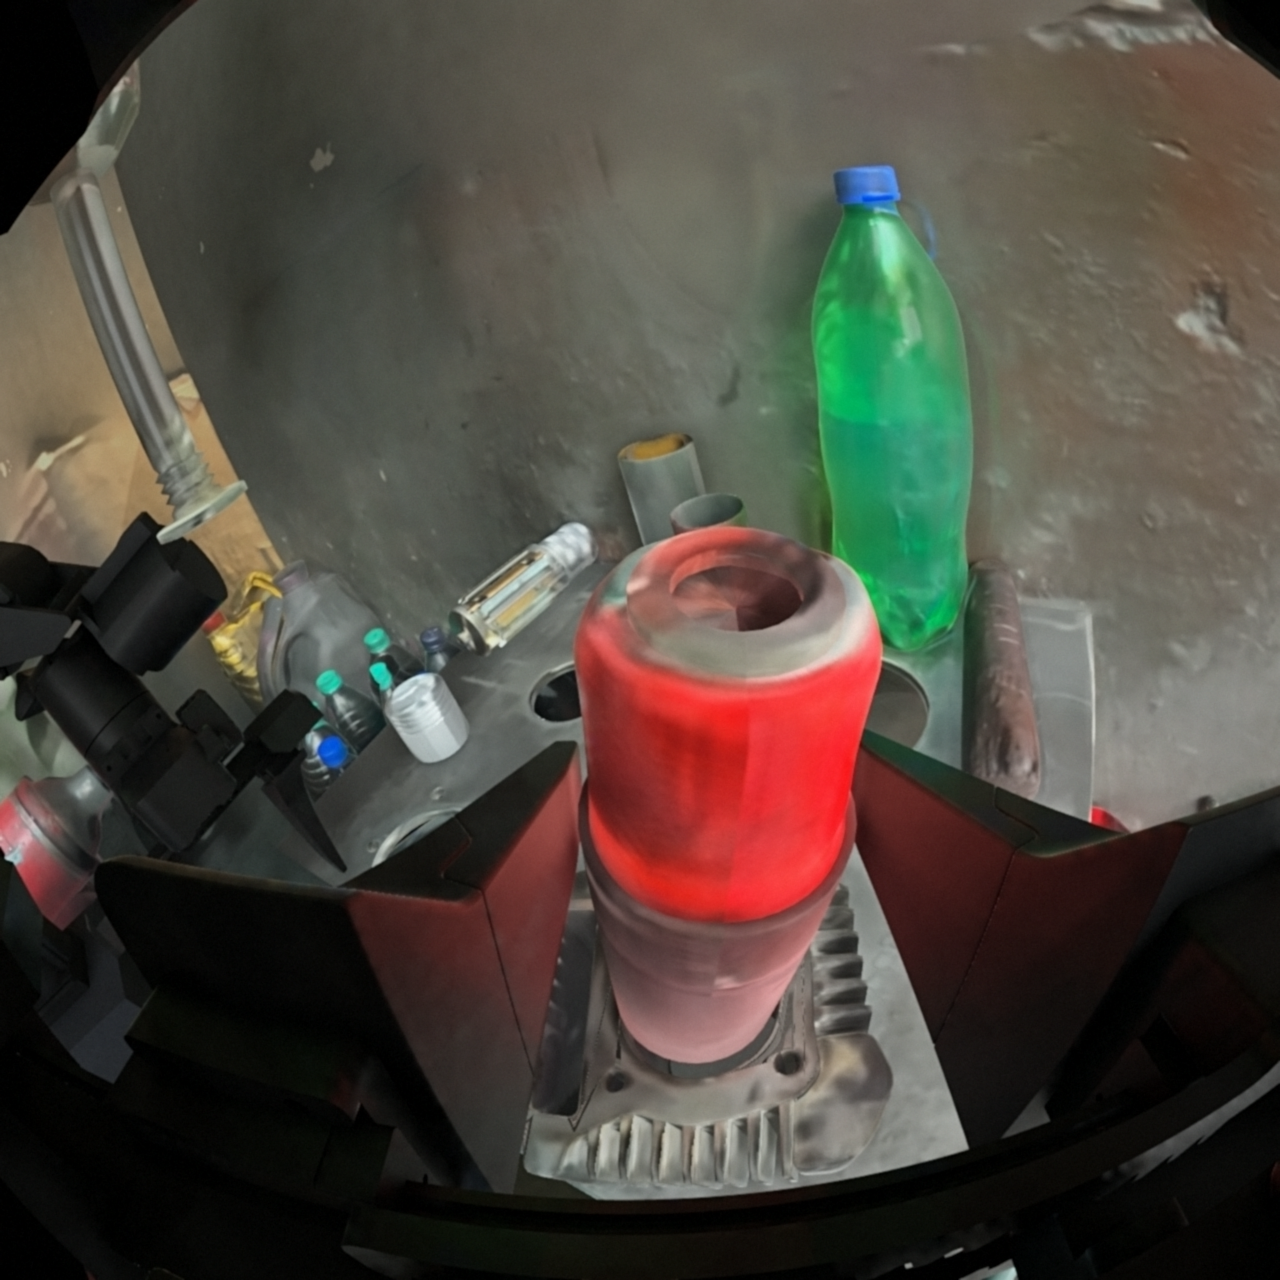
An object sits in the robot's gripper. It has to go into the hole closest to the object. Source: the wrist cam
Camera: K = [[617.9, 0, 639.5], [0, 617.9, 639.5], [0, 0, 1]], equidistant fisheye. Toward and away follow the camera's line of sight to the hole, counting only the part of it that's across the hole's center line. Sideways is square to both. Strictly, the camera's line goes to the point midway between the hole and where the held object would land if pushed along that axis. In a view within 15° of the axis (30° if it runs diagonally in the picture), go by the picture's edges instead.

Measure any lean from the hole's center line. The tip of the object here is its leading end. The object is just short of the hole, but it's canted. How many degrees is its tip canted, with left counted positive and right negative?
+10°
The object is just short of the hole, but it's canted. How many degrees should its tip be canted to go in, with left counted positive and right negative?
-10°
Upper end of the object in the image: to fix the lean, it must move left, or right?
left
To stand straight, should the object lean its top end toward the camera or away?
away
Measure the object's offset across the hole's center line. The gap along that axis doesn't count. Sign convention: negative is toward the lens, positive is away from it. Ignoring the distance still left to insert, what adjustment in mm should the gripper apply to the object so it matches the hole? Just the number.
-1.7
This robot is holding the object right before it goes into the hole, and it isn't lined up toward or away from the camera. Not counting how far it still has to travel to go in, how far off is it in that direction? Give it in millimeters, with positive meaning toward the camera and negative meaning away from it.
-1.7 mm
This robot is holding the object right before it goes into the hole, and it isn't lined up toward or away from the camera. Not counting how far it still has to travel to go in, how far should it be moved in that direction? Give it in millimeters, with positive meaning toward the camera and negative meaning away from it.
+1.7 mm
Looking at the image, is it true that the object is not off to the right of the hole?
No
